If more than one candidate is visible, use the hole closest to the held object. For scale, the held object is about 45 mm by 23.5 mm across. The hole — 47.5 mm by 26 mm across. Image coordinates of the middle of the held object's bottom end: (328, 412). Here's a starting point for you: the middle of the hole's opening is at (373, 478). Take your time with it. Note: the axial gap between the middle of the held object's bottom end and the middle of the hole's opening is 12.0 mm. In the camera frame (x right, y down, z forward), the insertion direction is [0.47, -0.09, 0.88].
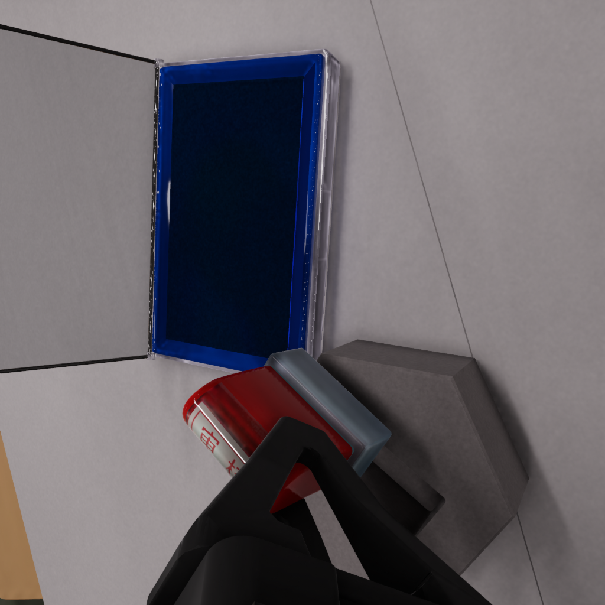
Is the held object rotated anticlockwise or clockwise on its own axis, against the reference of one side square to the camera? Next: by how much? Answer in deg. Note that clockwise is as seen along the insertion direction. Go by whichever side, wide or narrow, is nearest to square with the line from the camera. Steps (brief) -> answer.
Across its leading end, its midline runs from (286, 370) to (374, 458)
Square to the camera, that would run from (306, 352) to (351, 474)
So it's rolled about 30° anticlockwise
Answer: 30 deg anticlockwise
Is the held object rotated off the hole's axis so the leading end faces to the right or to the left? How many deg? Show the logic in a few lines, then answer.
Leading end at (328, 412)
50 mm back along its center line: (232, 448)
If it were straight, that would be at (250, 459)
The difference has a component of 19.1 px to the left
At about 3.05 px/mm, that's 19.1 / 3.05 = 6.3 mm
Its rear end leans asin(6.3 / 50) = 7° that way, so its leading end points to the right
Answer: 7 deg right
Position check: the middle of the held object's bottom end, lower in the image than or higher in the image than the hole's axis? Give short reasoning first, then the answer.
Leading end at (328, 412), hole at (373, 478)
Gap along the axis ≈ 12.0 mm
Pushed straight in, it lands at (342, 404)
Its miss has a component of 68.9 px toward the top of the picture
Scale that way ≈ 2.64 px/mm
Offset = 68.9 / 2.64 = 26.1 mm
Answer: higher
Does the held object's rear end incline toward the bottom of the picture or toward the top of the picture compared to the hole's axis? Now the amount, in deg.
2 deg up
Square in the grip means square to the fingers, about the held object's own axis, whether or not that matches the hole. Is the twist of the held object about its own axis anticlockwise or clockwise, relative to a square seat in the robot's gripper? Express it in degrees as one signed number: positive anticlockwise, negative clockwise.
0
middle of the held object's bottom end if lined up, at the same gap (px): (360, 490)
